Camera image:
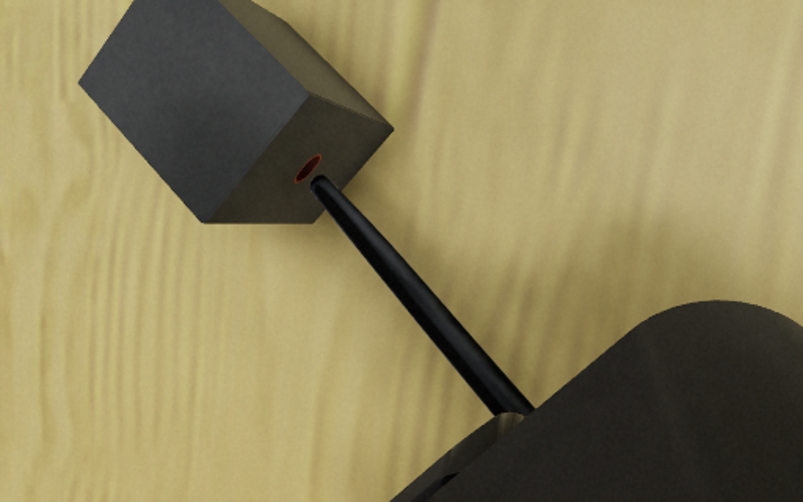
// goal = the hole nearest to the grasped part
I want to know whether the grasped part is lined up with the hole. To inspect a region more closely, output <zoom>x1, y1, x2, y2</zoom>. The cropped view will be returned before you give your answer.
<zoom>200, 70, 450, 320</zoom>
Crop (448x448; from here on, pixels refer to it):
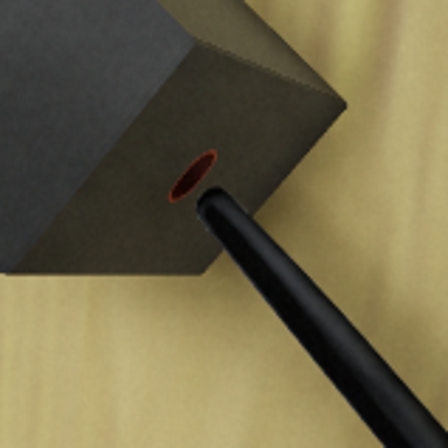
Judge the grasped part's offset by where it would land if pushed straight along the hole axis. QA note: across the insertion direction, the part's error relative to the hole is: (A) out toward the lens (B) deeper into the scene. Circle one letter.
A
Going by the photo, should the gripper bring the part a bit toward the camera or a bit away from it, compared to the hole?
A bit away from the camera, 7.9 mm.
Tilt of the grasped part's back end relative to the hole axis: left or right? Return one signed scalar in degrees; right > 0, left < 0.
-3.3
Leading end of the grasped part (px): [203, 193]
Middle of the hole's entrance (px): [192, 176]
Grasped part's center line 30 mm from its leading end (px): [371, 393]
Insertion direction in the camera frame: [-0.68, -0.71, 0.20]
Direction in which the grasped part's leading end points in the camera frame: [-0.63, -0.74, 0.22]
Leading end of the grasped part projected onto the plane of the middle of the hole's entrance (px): [170, 159]
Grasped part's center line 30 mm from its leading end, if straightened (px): [384, 383]
